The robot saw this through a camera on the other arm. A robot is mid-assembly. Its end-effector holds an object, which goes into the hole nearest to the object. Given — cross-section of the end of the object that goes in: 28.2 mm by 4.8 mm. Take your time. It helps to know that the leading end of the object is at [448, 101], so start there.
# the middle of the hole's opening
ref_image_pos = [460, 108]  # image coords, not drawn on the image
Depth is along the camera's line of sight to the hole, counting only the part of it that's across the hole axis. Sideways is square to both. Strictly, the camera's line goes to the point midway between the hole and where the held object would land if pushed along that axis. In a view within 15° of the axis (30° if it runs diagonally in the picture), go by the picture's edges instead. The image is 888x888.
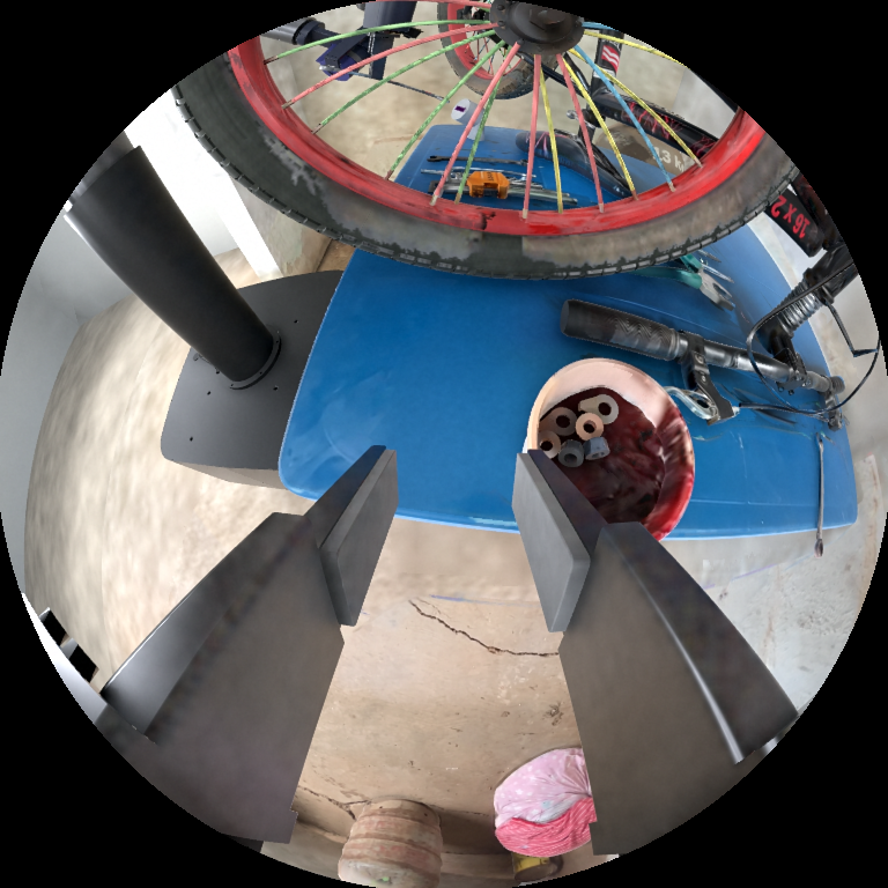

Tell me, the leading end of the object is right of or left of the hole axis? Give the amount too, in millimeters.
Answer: Can't tell exactly from this view: probably between 4 mm left and 6 mm right. I'd look again from closer, or from another side.
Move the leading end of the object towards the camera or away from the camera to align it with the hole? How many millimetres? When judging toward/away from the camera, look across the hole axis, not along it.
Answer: Unclear from this view: probably between 8 mm towards and 13 mm away. I'd look again from closer, or from another side.
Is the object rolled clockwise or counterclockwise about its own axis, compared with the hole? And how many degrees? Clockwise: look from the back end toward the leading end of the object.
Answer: Hard to tell from this view: somewhere between 39° clockwise and 0°. A closer look or another angle would help.
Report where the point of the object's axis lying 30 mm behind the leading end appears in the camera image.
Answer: [433, 95]
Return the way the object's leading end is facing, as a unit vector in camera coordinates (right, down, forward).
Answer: [0.82, -0.20, 0.54]
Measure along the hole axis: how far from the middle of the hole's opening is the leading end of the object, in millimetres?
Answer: 30 mm
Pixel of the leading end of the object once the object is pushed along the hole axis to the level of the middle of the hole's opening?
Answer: [461, 107]
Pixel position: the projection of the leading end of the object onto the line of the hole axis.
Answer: [447, 102]
